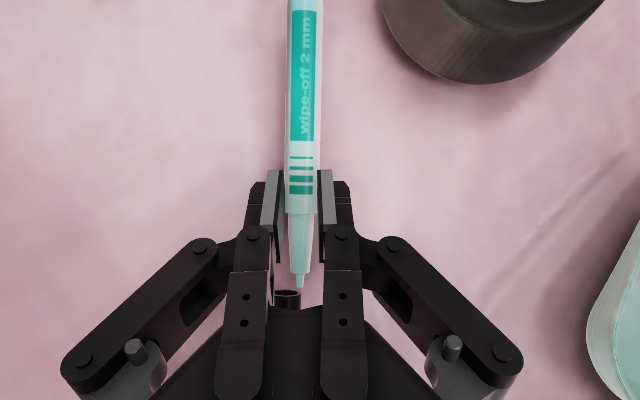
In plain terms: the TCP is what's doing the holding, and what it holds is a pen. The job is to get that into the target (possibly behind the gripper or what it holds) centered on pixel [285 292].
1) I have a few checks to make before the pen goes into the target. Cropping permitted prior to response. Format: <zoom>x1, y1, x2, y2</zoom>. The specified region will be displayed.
<zoom>240, 210, 350, 320</zoom>
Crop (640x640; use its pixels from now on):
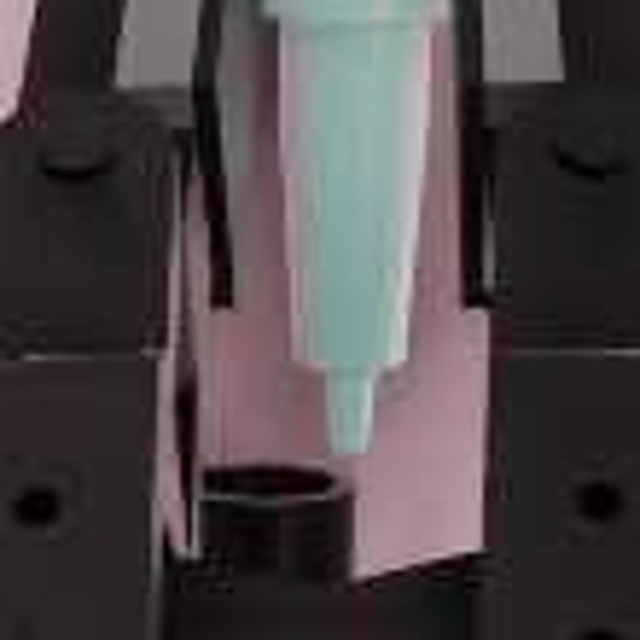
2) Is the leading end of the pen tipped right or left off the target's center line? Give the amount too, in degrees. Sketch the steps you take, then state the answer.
Leading end at (347, 453)
30 mm back along its center line: (354, 95)
If it were straight, that would be at (359, 91)
The difference has a component of 4.9 px left
At about 12.18 px/mm, that's 4.9 / 12.18 = 0.4 mm
Its back end leans asin(0.4 / 30) = 1° that way, so its leading end points right
Answer: 1 degree right
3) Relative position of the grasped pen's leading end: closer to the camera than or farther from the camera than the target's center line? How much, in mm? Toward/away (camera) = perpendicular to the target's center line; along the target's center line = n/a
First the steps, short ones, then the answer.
Leading end at (347, 453), target at (263, 481)
Gap along the axis ≈ 3.6 mm
Pushed straight in, it lands at (346, 496)
Its miss has a component of 13.3 px closer to the camera
Scale that way ≈ 2.72 px/mm
Offset = 13.3 / 2.72 = 4.9 mm
Answer: 4.9 mm closer
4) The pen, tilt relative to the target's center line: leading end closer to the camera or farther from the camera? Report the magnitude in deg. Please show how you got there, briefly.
If it were straight, the pen would be seen about 78° from end-on
It's seen about 72° from end-on
Its back end leans 78 - 72 = 6° closer to the camera, so its leading end points farther from the camera
Answer: 6 degrees farther
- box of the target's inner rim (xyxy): [191, 466, 335, 498]
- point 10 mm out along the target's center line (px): (267, 364)
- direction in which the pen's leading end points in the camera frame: [-0.02, 0.99, 0.11]
